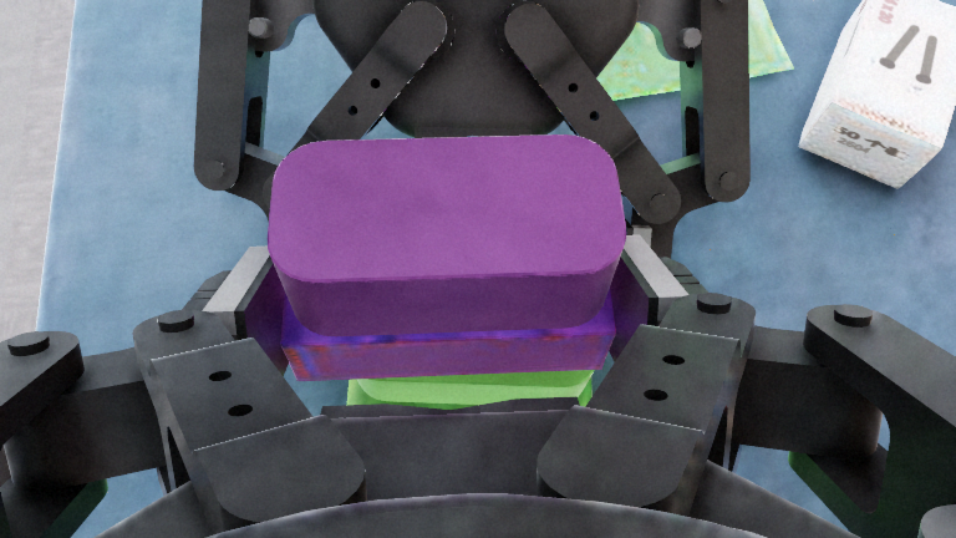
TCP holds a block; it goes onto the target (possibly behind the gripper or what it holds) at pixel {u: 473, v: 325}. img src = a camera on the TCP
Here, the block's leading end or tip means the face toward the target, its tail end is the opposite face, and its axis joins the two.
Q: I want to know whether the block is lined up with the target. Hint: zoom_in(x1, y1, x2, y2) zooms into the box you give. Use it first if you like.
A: zoom_in(220, 48, 710, 538)
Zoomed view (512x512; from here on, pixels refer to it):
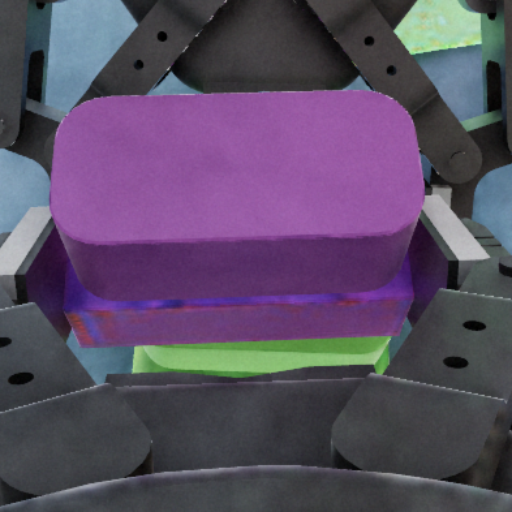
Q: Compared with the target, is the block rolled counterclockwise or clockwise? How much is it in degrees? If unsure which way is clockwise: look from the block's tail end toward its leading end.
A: 4 degrees counterclockwise
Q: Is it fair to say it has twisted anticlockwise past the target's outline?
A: Yes
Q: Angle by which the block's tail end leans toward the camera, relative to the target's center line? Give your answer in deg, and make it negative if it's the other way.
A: -6
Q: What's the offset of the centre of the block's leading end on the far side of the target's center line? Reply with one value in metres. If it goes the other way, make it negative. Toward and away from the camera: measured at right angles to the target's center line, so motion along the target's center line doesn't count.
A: -0.002
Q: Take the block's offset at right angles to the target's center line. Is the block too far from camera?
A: No
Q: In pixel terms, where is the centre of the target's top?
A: [265, 289]
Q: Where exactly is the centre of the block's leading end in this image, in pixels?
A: [239, 271]
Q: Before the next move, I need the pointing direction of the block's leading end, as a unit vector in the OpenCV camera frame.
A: [-0.02, 0.48, 0.88]
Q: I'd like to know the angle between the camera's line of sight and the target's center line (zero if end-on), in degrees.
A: 19
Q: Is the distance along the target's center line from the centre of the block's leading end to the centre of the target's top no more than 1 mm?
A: No
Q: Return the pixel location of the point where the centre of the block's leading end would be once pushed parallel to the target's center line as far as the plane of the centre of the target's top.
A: [240, 298]
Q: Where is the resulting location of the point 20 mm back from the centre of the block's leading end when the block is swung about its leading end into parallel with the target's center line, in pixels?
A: [237, 235]
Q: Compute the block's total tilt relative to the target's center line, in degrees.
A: 6
